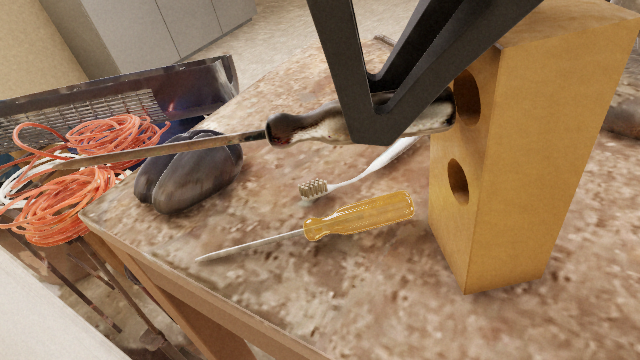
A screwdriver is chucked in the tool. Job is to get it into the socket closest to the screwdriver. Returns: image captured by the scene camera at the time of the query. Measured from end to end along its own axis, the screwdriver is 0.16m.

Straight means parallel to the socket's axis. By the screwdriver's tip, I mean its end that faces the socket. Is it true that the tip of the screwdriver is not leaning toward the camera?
No
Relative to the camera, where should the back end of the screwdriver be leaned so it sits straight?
Toward the camera
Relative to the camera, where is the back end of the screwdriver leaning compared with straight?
Away from the camera
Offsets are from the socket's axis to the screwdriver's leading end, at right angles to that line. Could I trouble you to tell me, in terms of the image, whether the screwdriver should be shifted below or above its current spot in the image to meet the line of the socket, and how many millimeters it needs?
Above, 1.7 mm
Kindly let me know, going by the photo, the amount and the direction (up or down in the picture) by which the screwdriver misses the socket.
Down, 1.7 mm
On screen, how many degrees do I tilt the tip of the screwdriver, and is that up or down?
4°, up
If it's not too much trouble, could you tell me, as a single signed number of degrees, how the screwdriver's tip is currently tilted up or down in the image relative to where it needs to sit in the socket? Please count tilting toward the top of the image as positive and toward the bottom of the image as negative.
-4°
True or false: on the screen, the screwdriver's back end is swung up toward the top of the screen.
True
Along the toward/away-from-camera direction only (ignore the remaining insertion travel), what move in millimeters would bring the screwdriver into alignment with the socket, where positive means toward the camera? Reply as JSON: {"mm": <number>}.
{"mm": 5.8}
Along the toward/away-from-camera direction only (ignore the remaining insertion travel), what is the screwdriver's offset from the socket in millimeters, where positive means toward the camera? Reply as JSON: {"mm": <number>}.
{"mm": -5.8}
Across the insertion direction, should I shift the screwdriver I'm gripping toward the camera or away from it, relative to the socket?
I should shift it toward the camera.
